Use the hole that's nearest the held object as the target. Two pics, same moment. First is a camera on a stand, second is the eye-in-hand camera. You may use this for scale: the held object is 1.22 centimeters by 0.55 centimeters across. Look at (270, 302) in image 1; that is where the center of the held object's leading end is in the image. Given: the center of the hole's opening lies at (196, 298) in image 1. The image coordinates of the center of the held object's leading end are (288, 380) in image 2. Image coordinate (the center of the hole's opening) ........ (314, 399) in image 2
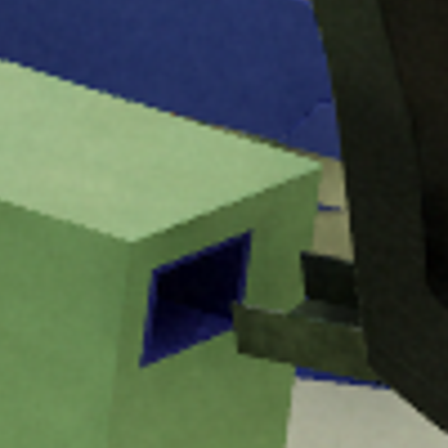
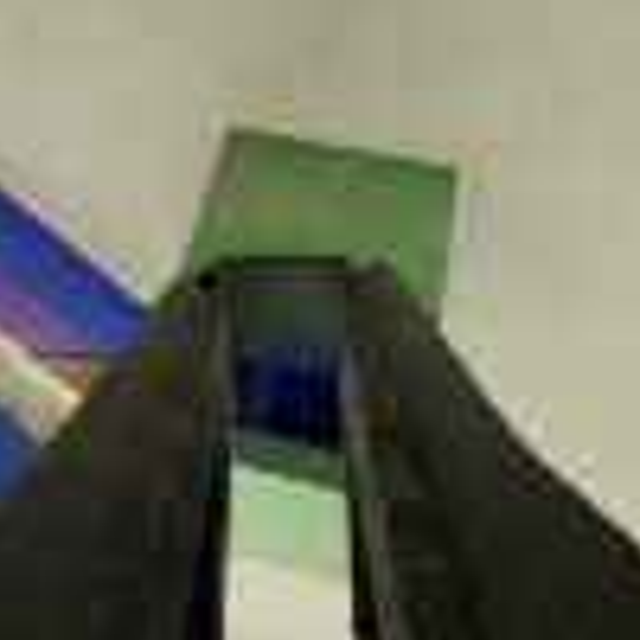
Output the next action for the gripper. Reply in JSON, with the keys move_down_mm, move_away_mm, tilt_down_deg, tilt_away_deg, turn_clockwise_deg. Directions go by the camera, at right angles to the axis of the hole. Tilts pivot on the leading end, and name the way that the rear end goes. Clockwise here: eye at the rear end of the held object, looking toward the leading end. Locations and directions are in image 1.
{"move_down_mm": 1.9, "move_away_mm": -2.1, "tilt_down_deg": 6, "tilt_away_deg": 6, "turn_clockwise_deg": 13}
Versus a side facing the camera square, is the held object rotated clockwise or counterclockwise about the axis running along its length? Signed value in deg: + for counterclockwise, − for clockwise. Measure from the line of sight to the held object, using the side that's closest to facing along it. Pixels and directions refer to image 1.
32
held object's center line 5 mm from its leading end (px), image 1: (312, 311)
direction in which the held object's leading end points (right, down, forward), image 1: [-0.81, -0.18, 0.57]
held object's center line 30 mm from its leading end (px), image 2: (283, 300)
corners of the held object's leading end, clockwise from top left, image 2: (237, 355), (341, 355), (342, 407), (235, 407)
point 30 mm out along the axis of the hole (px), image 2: (308, 285)
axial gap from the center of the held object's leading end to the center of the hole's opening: 7 mm
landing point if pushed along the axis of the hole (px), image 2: (291, 402)
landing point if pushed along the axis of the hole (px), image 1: (212, 283)
